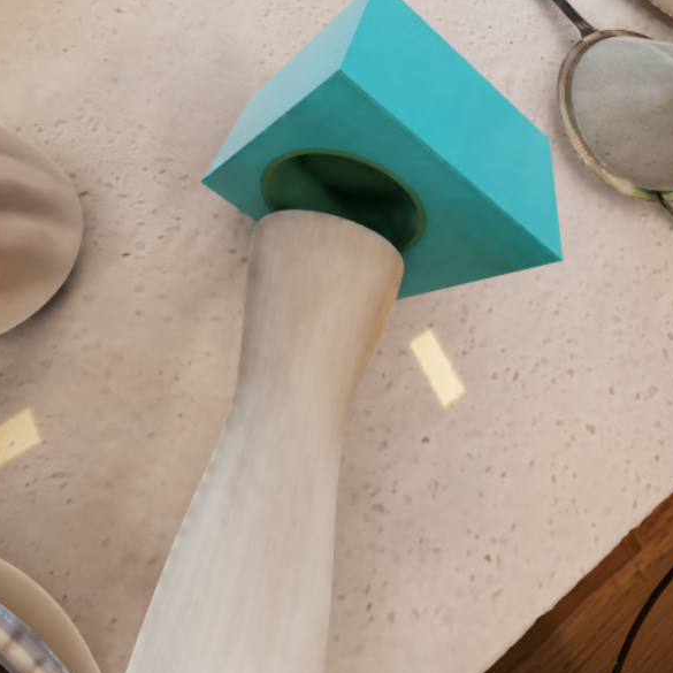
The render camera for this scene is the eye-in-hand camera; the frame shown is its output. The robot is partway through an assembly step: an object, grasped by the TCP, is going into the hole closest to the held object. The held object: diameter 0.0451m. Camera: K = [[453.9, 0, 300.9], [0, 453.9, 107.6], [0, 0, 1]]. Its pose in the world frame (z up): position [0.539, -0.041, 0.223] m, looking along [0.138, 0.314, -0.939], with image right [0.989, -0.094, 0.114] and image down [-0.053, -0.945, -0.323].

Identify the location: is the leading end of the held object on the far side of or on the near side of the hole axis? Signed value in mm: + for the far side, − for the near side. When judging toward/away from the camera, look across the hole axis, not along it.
8.3

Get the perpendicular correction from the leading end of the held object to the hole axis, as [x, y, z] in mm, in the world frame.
[0.4, 3.6, 7.5]

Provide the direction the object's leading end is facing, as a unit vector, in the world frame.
[0.38, 0.88, -0.28]

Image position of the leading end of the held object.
[329, 241]

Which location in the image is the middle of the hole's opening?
[339, 208]

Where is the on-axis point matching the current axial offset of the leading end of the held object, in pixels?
[333, 227]

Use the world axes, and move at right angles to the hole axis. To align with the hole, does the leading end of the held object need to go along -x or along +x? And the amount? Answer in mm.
0.4 mm +x

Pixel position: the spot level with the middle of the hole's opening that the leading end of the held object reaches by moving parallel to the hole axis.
[335, 222]

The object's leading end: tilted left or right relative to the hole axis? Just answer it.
left

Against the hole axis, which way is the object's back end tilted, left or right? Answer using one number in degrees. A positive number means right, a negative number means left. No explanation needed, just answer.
3

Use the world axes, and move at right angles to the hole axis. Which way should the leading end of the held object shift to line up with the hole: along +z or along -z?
+z

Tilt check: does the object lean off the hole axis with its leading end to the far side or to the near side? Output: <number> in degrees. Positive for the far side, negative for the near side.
-9

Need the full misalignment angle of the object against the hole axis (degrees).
9
